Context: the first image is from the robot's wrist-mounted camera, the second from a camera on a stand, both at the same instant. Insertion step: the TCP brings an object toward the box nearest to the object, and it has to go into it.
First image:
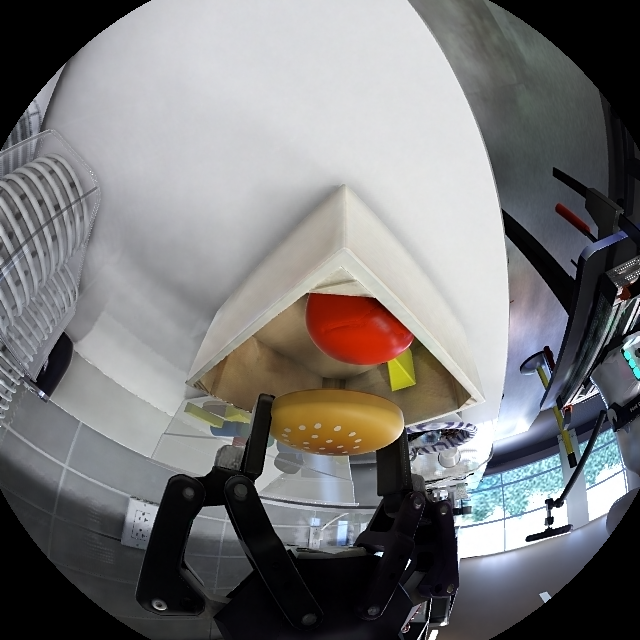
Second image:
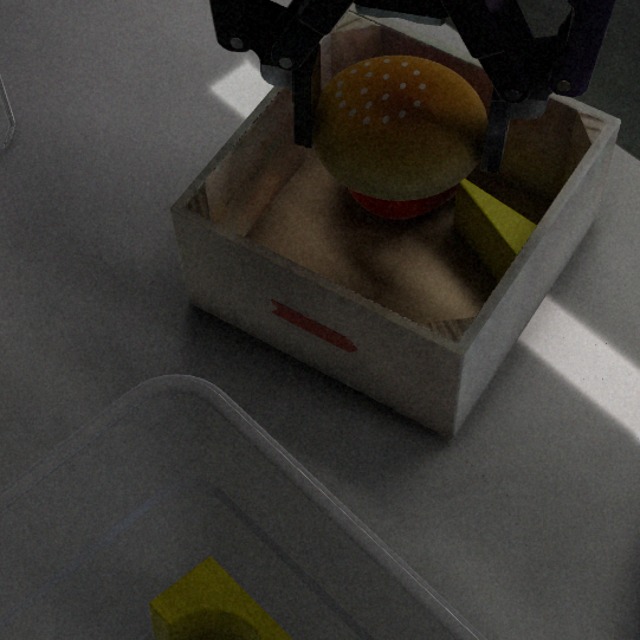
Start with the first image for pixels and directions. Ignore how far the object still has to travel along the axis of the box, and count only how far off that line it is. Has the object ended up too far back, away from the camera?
No
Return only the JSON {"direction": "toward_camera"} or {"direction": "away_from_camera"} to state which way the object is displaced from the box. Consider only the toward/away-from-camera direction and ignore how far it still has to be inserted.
{"direction": "toward_camera"}
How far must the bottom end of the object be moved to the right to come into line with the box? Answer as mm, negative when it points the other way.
-1.0
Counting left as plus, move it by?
1.0 mm
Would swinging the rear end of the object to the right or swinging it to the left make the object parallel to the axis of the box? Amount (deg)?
0.6 degrees left
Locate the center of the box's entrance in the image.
(333, 402)
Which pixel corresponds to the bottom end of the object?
(334, 417)
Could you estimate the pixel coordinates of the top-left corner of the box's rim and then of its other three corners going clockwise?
(191, 384), (341, 265), (478, 402), (330, 442)
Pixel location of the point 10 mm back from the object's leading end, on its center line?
(333, 435)
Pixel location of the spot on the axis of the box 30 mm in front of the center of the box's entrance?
(329, 456)
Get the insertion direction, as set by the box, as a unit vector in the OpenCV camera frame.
[0.09, -0.73, 0.67]
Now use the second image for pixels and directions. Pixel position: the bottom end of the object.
(398, 135)
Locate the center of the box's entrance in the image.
(398, 163)
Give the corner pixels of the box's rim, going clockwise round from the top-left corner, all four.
(348, 9), (607, 122), (457, 344), (182, 206)
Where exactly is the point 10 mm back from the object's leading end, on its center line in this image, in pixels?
(399, 117)
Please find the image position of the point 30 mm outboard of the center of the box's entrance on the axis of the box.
(400, 111)
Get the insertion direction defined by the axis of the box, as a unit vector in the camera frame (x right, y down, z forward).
[0.01, 0.47, 0.88]
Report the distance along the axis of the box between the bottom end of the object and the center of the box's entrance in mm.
10.5 mm
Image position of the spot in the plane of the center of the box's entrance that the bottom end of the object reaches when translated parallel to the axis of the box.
(398, 153)
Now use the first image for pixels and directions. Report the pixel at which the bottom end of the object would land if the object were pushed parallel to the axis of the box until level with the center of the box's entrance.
(335, 398)
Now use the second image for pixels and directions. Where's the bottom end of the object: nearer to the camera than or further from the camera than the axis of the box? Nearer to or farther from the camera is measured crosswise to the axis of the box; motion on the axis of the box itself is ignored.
further
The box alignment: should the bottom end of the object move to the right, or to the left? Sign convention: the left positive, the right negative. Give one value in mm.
-0.4
